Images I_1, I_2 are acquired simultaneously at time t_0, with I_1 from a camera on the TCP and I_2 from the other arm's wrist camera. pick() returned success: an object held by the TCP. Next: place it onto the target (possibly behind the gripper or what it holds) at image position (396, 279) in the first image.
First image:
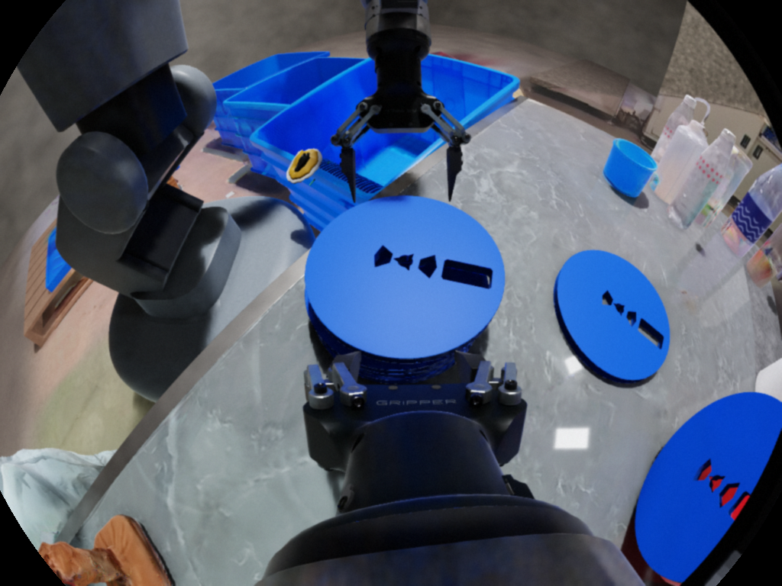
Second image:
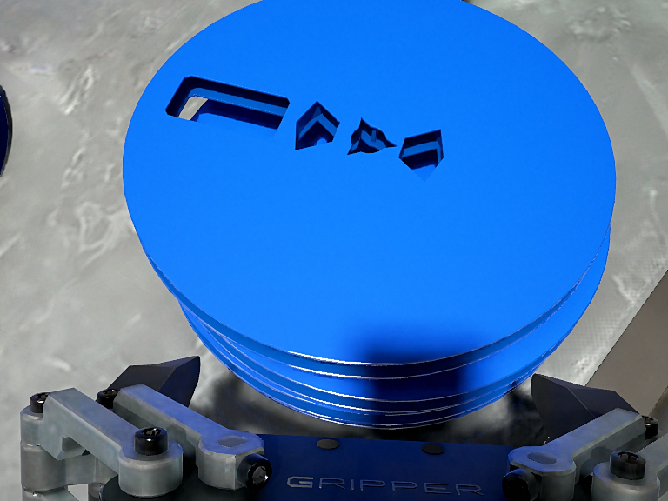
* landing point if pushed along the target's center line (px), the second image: (364, 187)
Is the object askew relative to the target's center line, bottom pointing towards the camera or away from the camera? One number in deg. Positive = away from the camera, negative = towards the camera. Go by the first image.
1
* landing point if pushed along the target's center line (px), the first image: (404, 279)
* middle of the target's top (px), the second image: (385, 187)
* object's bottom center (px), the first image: (405, 268)
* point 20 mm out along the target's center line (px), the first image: (396, 267)
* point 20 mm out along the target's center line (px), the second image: (389, 155)
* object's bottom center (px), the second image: (367, 159)
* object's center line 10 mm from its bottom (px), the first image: (405, 262)
